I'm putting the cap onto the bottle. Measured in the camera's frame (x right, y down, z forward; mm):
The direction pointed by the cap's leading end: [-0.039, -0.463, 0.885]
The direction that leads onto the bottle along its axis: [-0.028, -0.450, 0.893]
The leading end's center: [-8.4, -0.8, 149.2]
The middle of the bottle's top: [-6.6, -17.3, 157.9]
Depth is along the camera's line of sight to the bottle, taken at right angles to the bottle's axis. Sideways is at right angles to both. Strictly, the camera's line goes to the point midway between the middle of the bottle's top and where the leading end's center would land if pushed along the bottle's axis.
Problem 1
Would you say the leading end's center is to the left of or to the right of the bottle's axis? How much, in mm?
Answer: Left, 2 mm

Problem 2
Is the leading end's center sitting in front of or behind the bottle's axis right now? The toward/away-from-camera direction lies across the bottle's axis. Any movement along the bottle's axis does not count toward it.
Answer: Behind

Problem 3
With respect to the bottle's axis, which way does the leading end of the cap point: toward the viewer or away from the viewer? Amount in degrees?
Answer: Toward, 0.8°

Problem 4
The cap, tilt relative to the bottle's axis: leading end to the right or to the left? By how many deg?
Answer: Left, 0.6°
